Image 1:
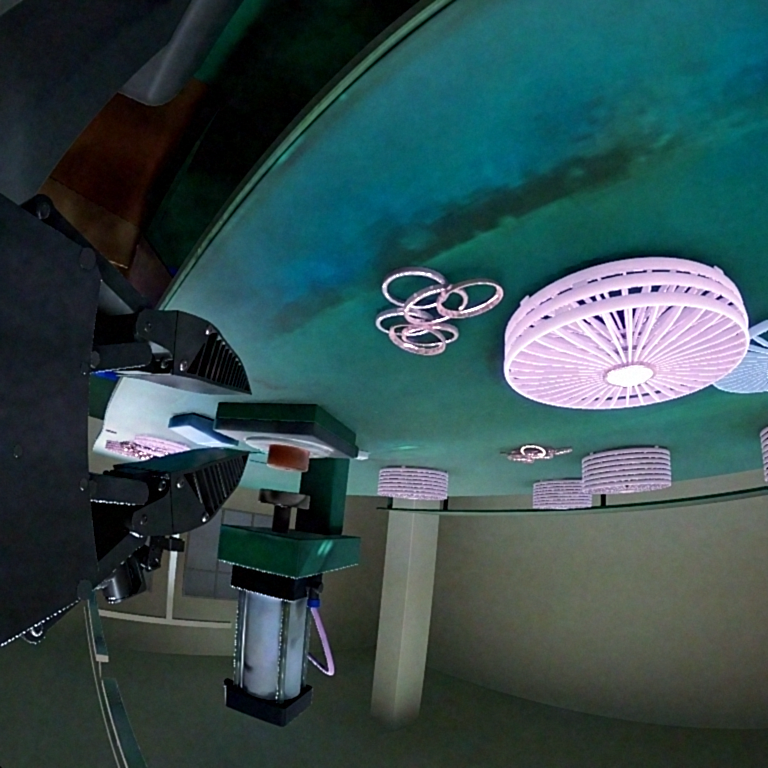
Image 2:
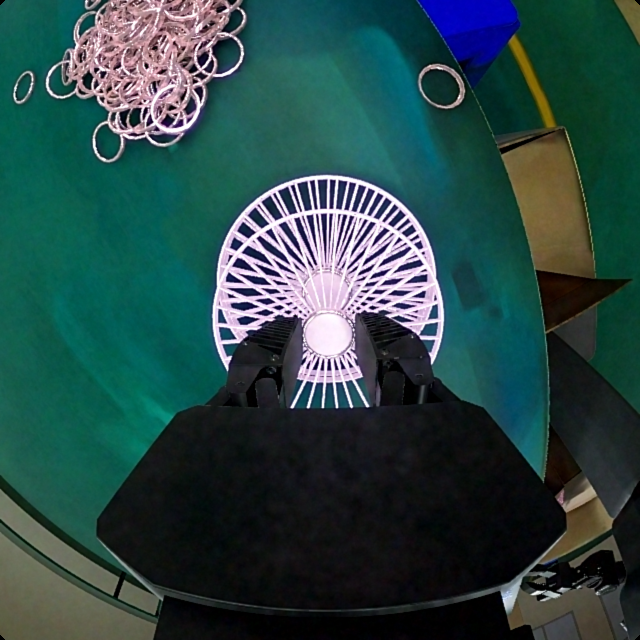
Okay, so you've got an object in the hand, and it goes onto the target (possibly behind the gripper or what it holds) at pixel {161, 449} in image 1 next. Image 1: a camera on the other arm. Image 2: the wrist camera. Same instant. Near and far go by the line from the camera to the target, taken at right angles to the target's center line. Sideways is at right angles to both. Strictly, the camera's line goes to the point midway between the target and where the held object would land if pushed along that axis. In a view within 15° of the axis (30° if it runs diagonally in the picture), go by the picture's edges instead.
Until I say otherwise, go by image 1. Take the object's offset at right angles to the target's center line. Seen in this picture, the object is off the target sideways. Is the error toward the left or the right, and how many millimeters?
Toward the right, 11 mm

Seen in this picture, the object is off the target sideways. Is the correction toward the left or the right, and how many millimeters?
Toward the left, 11 mm

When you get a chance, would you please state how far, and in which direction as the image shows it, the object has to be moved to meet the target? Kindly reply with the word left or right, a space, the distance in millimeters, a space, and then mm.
left 11 mm

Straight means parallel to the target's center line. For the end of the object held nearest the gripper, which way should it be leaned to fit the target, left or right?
right

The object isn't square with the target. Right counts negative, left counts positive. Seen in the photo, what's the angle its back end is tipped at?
3°

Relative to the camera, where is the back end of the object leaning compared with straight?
Away from the camera

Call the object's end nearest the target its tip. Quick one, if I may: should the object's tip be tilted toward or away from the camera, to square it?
Away

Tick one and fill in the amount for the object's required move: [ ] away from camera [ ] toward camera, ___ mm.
Away from camera, 16 mm

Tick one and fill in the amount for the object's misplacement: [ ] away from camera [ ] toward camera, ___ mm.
Toward camera, 16 mm
